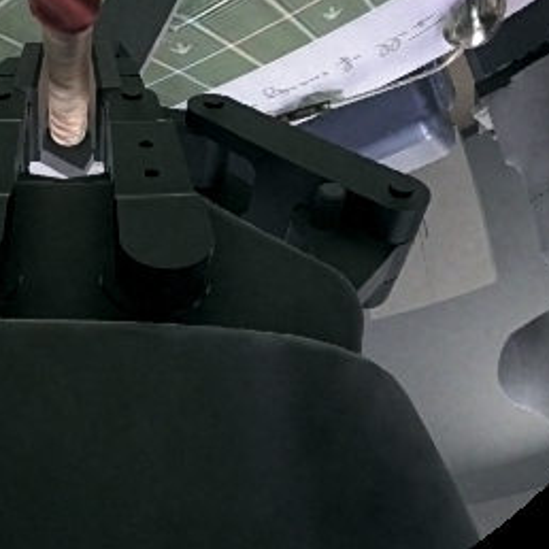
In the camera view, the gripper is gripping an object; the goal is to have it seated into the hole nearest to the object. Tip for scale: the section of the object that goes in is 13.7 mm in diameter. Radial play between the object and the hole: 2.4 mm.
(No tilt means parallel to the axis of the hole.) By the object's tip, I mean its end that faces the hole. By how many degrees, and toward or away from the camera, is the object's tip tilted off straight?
3 degrees, toward the camera.
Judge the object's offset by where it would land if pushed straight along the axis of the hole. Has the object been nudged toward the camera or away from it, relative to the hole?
Toward it
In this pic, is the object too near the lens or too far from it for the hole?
Too near
